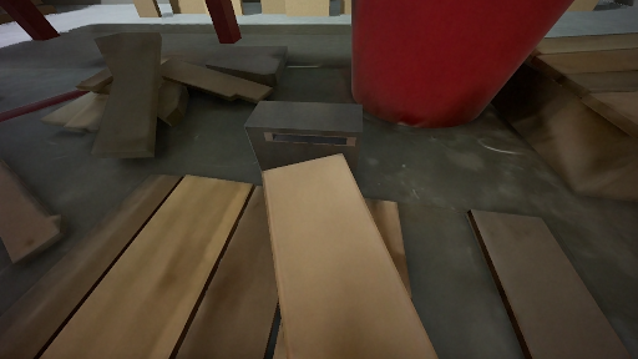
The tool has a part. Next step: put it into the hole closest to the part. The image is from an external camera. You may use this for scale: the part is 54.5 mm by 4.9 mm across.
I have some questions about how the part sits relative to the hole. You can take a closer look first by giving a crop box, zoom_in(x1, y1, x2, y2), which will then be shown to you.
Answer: zoom_in(100, 39, 420, 359)
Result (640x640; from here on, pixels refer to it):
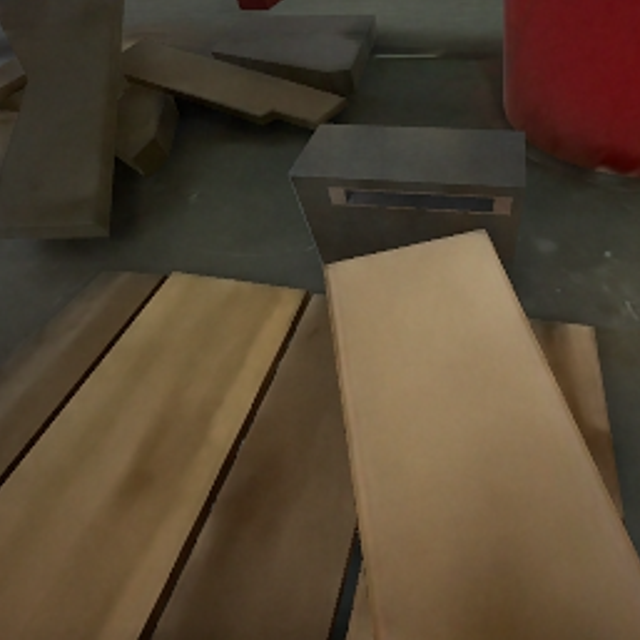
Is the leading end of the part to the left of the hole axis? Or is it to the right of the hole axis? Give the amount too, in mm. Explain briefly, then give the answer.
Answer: Leading end at (406, 250), hole at (418, 201)
Gap along the axis ≈ 25.9 mm
Pushed straight in, it lands at (419, 201)
Its miss has a component of 0.8 px to the right
Scale that way ≈ 2.68 px/mm
Offset = 0.8 / 2.68 = 0.3 mm
Answer: 0.3 mm right
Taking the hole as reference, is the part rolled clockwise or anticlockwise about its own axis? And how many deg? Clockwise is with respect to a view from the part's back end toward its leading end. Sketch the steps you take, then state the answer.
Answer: Across its leading end, its midline runs from (324, 268) to (484, 233)
Matched to the hole, that would run from (324, 269) to (484, 232)
So it's rolled about 1° clockwise
Answer: 1° clockwise
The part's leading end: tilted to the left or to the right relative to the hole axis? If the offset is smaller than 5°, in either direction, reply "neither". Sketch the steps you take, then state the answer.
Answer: Leading end at (406, 250)
50 mm back along its center line: (449, 393)
If it were straight, that would be at (370, 392)
The difference has a component of 78.0 px to the right
At about 3.91 px/mm, that's 78.0 / 3.91 = 19.9 mm
Its back end leans asin(19.9 / 50) = 23° that way, so its leading end points to the left
Answer: left
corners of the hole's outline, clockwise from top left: (343, 189), (494, 198), (493, 212), (347, 204)
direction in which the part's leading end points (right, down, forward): [-0.27, -0.79, 0.55]
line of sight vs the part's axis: 50°
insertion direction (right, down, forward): [0.13, -0.76, 0.64]
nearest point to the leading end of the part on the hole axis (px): (405, 250)
